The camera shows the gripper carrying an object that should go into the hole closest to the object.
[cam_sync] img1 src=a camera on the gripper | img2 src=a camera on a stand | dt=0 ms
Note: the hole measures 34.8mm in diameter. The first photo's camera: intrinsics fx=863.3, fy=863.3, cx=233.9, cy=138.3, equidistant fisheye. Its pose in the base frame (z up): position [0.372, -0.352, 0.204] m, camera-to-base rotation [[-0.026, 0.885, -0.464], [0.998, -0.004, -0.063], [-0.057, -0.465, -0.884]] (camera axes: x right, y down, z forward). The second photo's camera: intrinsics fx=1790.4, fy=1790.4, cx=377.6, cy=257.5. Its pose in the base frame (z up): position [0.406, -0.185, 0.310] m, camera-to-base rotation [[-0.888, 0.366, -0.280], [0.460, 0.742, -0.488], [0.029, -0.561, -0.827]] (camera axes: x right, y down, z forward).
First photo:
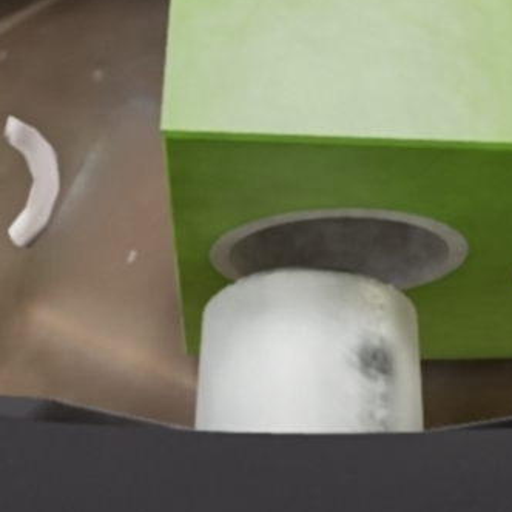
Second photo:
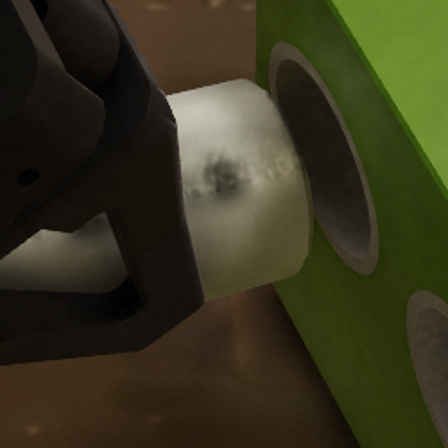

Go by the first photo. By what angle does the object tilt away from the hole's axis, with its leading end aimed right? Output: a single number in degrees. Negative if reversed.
0
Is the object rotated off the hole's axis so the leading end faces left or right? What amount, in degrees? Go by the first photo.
0°
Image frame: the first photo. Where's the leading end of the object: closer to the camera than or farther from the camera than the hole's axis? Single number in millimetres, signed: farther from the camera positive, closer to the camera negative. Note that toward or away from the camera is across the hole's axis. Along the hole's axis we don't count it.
5.5
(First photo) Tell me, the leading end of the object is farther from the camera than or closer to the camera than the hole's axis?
farther
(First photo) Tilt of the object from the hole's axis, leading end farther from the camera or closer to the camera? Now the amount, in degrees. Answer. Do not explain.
10° farther
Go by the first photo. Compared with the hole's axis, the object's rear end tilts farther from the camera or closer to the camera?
closer
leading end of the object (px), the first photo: (309, 313)
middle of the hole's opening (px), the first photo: (338, 259)
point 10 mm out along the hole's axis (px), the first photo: (339, 320)
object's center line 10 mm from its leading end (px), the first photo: (309, 371)
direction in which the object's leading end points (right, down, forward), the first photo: [0.05, -0.79, 0.61]
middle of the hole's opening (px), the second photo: (321, 159)
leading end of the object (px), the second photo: (271, 176)
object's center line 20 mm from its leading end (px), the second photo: (160, 205)
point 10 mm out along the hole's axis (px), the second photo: (266, 181)
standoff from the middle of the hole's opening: 7.2 mm
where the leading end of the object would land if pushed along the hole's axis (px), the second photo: (310, 161)
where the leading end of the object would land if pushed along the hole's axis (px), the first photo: (309, 271)
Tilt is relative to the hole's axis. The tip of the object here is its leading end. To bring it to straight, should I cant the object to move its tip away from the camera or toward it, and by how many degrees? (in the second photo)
Tip toward the camera, 8°
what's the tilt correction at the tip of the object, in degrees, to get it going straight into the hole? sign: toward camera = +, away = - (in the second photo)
+8°
